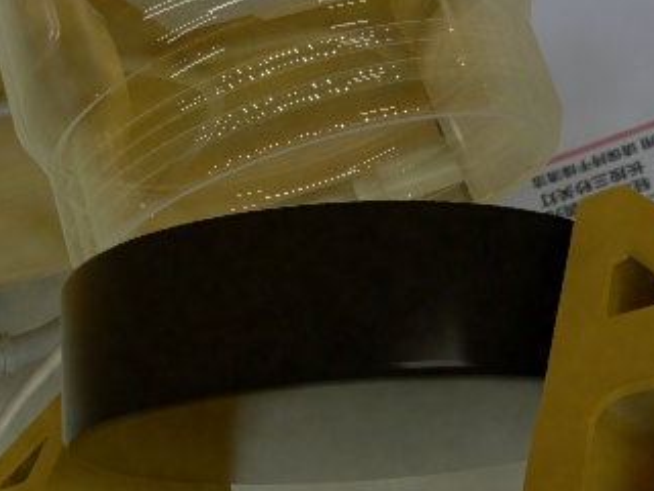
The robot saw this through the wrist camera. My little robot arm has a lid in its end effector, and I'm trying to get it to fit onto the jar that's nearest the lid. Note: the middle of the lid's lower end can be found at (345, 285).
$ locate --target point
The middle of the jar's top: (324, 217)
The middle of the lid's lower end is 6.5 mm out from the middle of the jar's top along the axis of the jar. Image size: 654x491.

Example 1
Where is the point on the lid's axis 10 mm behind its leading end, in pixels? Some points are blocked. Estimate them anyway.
(354, 397)

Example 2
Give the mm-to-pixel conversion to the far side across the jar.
3.1

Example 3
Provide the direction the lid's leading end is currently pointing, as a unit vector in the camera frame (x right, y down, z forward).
[-0.06, -0.94, 0.34]

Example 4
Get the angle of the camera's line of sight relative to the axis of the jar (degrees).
74 degrees

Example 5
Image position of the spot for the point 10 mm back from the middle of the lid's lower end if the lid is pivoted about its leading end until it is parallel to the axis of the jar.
(379, 394)

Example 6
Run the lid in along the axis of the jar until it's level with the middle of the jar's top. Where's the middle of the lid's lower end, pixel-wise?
(323, 217)

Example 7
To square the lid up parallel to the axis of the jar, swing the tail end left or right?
right

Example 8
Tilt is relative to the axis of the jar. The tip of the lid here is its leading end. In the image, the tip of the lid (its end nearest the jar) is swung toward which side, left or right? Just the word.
right

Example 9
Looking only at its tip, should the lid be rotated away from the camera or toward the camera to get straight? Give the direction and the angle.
Toward the camera, 4°

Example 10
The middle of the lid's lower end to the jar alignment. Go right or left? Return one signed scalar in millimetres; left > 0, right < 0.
-0.1

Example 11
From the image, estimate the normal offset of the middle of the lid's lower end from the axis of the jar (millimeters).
0.1 mm

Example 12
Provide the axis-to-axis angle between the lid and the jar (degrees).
13 degrees
